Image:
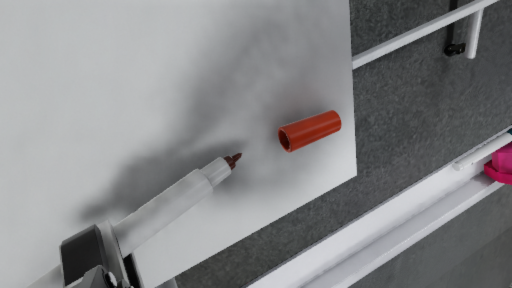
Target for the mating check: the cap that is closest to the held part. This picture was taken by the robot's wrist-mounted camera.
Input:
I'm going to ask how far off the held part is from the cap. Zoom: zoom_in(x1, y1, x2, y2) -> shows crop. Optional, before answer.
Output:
zoom_in(160, 40, 310, 190)
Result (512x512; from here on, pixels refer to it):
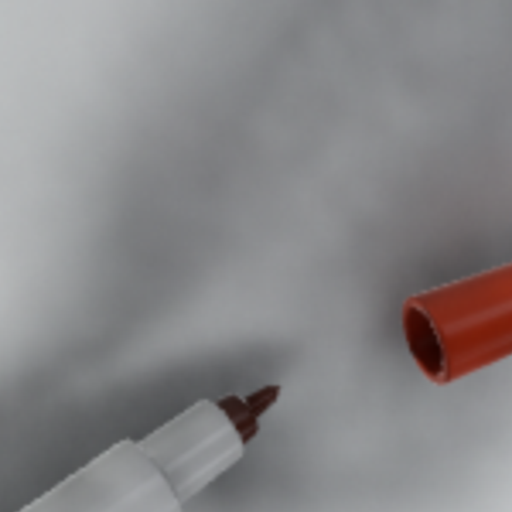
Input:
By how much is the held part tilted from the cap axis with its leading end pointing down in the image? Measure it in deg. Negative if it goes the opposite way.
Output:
-14
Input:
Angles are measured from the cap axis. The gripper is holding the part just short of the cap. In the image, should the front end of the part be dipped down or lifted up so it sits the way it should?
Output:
down
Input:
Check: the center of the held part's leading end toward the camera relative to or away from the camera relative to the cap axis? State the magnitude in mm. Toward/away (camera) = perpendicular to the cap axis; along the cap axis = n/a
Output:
0.6 mm toward
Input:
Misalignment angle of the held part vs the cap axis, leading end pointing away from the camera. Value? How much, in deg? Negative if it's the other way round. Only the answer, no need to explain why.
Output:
7
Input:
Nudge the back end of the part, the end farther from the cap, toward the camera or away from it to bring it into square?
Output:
Away from it
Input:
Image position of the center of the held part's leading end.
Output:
(280, 386)
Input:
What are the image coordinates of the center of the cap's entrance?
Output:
(423, 341)
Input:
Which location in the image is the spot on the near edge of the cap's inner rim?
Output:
(436, 337)
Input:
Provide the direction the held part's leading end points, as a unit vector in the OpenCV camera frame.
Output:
[0.74, -0.54, 0.40]
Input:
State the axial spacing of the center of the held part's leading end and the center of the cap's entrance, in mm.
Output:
26.6
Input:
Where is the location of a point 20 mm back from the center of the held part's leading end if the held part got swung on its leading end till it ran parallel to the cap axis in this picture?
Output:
(167, 430)
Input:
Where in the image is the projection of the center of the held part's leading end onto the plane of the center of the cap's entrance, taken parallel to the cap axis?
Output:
(421, 331)
